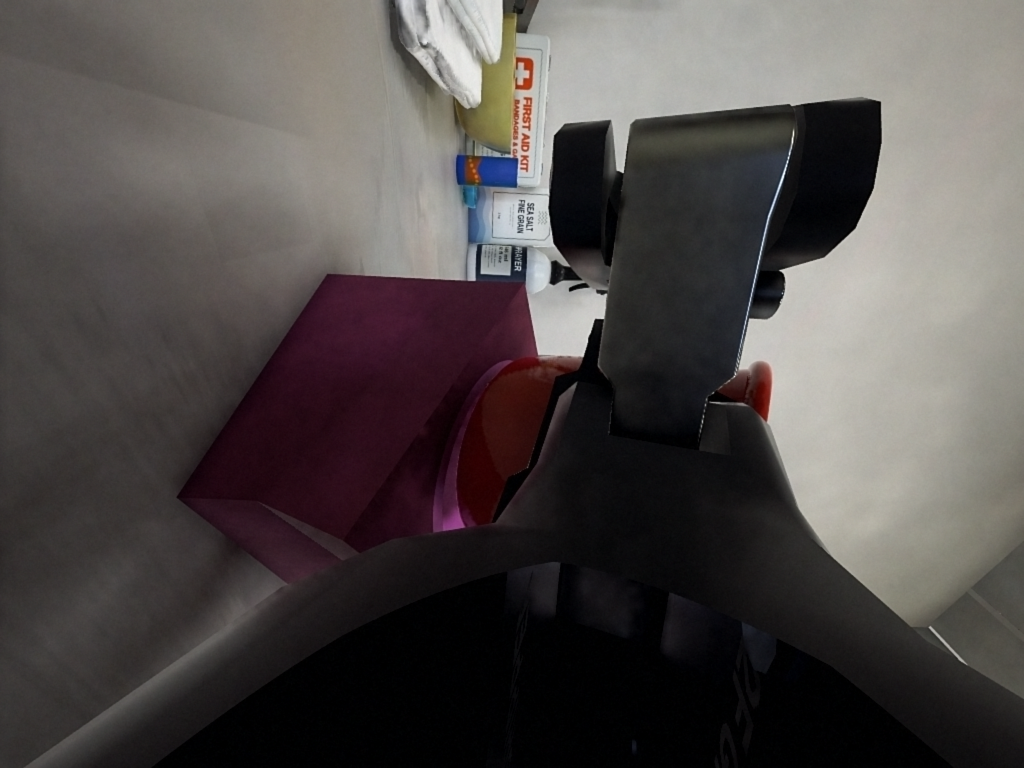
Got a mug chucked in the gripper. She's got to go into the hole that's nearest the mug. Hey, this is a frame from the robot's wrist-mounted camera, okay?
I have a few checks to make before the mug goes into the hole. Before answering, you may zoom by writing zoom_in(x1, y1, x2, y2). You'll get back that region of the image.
zoom_in(300, 300, 670, 670)
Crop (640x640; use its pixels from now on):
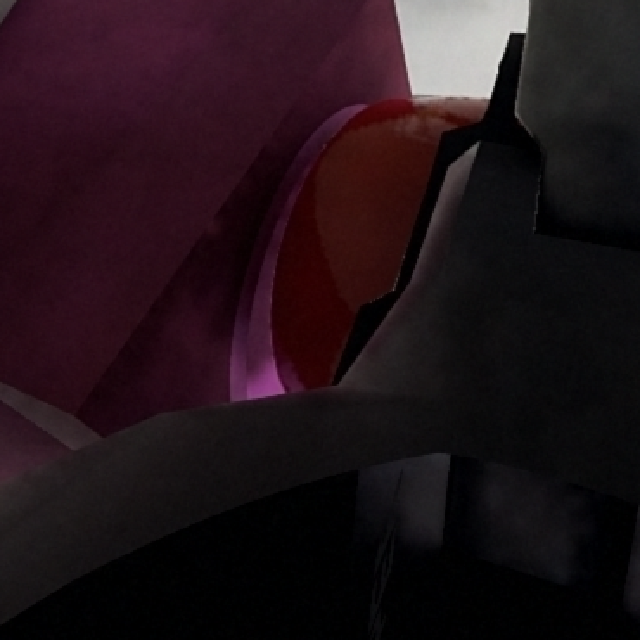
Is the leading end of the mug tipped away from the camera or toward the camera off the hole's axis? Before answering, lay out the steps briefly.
Leading end at (370, 255)
10 mm back along its center line: (405, 265)
If it were straight, that would be at (407, 264)
The difference has a component of 1.7 px toward the camera
At about 1.3 px/mm, that's 1.7 / 1.3 = 1.3 mm
Its rear end leans asin(1.3 / 10) = 7° that way, so its leading end points away from the camera
Final answer: away
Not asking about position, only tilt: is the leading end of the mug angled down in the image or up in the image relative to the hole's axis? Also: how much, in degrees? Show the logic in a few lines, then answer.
Leading end at (370, 255)
10 mm back along its center line: (405, 265)
If it were straight, that would be at (407, 264)
The difference has a component of 1.6 px down in the image
At about 4.23 px/mm, that's 1.6 / 4.23 = 0.4 mm
Its rear end leans asin(0.4 / 10) = 2° that way, so its leading end points up in the image
Final answer: up, 2 degrees
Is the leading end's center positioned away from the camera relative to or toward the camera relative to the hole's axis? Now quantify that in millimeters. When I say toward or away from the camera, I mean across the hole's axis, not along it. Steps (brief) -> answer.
Leading end at (370, 255), hole at (341, 282)
Gap along the axis ≈ 9.1 mm
Pushed straight in, it lands at (338, 247)
Its miss has a component of 11.8 px toward the camera
Scale that way ≈ 1.58 px/mm
Offset = 11.8 / 1.58 = 7.5 mm
Final answer: toward, 7.5 mm
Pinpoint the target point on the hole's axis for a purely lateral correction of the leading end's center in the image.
(372, 290)
